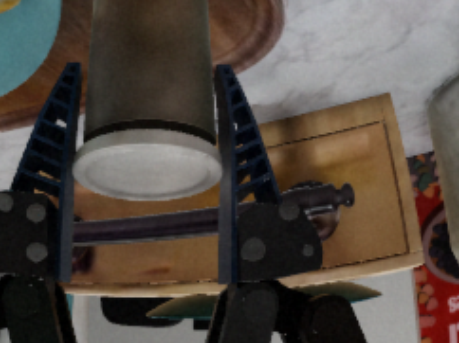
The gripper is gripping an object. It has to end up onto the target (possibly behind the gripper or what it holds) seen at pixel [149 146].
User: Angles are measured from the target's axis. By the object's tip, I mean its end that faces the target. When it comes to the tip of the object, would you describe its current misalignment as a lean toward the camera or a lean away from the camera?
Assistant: Away
